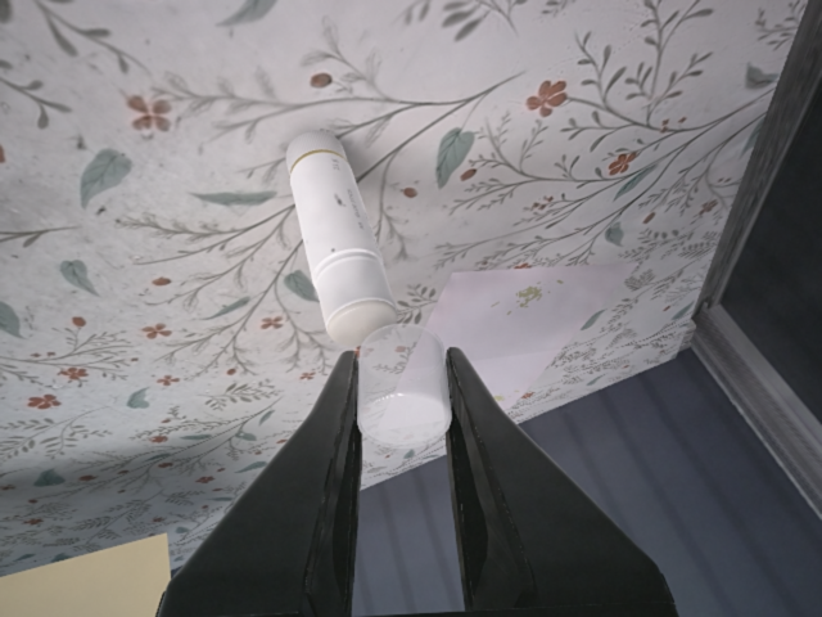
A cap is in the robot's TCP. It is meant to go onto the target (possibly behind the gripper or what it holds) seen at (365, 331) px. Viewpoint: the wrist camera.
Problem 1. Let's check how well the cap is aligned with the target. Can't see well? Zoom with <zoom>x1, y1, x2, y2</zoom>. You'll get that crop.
<zoom>280, 220, 500, 440</zoom>
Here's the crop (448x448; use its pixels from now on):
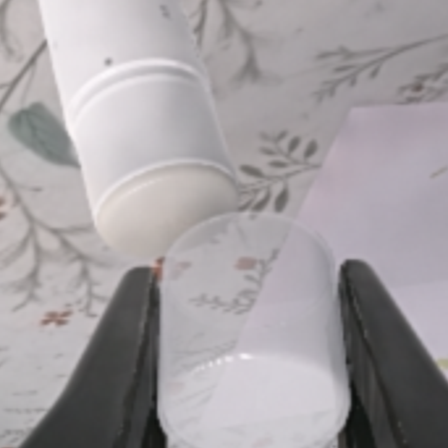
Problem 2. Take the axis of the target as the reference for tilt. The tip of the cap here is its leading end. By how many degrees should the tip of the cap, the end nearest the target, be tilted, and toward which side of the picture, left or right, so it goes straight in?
12° to the left
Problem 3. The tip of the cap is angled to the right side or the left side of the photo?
It is angled to the right side.
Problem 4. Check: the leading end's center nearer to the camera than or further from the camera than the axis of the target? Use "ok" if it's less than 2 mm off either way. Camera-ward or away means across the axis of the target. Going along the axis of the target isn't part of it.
ok
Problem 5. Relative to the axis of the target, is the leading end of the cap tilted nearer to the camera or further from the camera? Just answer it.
Further
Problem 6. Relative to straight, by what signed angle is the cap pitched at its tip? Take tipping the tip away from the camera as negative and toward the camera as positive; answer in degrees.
-16°
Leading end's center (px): (248, 273)
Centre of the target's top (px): (174, 227)
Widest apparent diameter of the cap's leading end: 173 px
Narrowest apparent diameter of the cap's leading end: 120 px
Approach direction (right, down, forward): [-0.29, -0.78, 0.55]
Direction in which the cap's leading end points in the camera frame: [-0.04, -0.65, 0.76]
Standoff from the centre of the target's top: 11.1 mm
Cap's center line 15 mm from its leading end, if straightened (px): (278, 362)
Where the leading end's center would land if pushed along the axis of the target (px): (229, 214)
